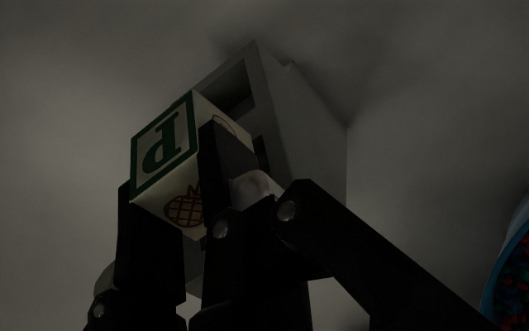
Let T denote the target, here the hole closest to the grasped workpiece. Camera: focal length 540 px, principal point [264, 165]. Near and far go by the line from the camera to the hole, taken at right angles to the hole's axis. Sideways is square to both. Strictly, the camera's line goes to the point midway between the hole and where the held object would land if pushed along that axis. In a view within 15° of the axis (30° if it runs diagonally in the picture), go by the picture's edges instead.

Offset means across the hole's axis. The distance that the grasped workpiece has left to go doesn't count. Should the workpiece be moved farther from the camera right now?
Yes
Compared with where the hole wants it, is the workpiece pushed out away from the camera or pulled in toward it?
Pulled in
